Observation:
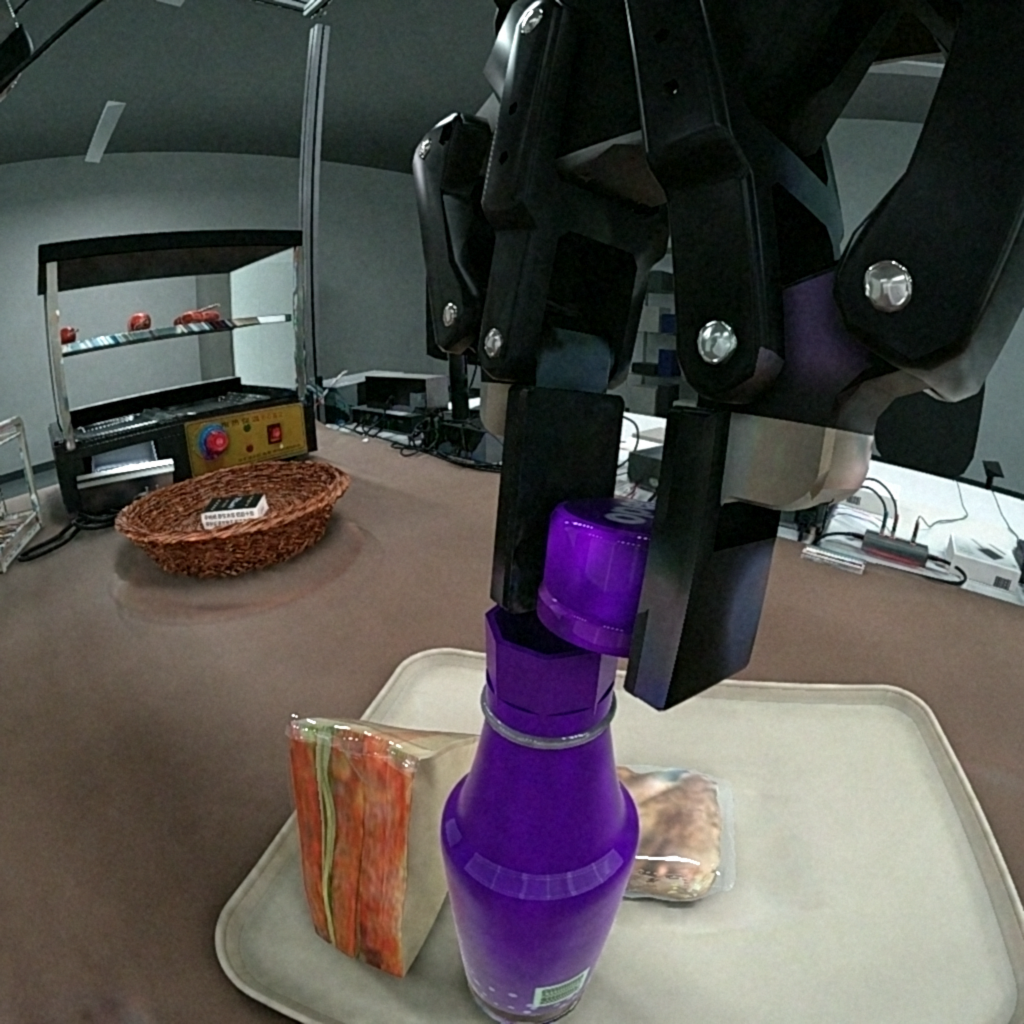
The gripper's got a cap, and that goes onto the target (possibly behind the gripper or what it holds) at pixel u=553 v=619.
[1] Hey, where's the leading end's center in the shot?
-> (624, 617)
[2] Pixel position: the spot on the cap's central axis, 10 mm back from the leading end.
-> (634, 559)
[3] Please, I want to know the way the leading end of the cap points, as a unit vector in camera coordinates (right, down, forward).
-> [-0.09, 0.97, 0.22]
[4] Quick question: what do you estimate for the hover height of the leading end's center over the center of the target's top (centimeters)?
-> 0.4 cm
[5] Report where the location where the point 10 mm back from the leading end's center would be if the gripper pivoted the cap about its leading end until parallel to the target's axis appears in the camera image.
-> (631, 562)
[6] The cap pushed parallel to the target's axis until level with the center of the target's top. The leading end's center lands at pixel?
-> (622, 636)
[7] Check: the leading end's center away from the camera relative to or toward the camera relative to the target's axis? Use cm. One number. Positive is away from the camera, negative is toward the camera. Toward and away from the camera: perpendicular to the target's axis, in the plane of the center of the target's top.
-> -0.3
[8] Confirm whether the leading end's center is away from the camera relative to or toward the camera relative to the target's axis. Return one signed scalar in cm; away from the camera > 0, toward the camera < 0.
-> -0.3
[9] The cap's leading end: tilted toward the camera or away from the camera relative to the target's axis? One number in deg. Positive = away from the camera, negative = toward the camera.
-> -8
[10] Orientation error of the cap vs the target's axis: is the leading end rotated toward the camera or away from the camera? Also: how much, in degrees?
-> Toward, 8 degrees
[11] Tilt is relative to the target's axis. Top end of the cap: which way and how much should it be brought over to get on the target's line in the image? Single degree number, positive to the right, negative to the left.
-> -3°
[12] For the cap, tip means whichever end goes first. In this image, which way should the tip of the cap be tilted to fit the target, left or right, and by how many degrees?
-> Right, 3 degrees
